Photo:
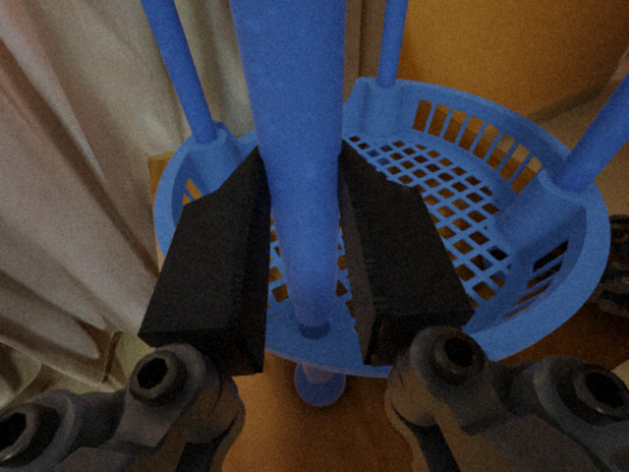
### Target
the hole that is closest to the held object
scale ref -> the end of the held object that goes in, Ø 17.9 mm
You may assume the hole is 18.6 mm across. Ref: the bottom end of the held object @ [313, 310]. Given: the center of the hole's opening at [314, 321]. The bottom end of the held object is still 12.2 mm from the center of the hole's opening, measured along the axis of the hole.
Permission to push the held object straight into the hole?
Yes. It's lined up and straight, so guide it straight in.
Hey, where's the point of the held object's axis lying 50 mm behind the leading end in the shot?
[308, 243]
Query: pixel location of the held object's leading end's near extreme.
[315, 328]
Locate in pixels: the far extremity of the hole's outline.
[312, 305]
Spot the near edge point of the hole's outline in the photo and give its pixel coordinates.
[316, 339]
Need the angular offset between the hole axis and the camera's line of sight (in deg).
24°
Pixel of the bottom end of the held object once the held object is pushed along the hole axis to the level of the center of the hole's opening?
[314, 321]
